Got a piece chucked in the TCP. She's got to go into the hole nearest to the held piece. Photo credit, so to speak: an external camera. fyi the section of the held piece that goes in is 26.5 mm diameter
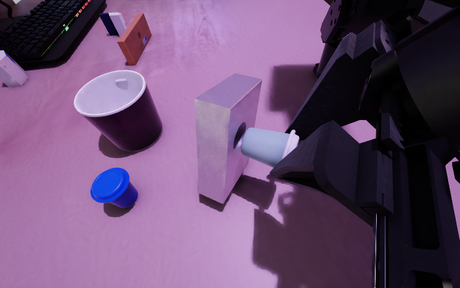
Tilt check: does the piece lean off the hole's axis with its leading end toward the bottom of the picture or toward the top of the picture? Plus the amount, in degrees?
Down, 2 deg
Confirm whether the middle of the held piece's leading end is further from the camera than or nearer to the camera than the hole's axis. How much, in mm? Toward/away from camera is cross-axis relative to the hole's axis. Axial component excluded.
Unclear from this view: probably between 11.0 mm nearer and 2.0 mm further. I'd look again from closer, or from another side.
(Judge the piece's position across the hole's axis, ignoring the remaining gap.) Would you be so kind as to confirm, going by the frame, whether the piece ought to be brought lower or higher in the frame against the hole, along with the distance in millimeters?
Higher, 1.6 mm
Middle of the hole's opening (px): (239, 137)
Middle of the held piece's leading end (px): (245, 140)
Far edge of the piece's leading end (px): (249, 141)
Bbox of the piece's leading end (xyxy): [240, 127, 250, 154]
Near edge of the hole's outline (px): (235, 135)
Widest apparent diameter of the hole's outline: 31 px
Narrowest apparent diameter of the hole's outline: 9 px
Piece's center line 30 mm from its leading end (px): (279, 150)
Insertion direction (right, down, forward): [-0.90, -0.31, 0.31]
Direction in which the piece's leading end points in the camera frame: [-0.90, -0.28, 0.33]
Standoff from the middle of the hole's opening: 6.3 mm
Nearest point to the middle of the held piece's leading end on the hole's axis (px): (246, 139)
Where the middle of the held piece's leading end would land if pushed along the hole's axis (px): (239, 138)
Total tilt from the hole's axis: 2 deg
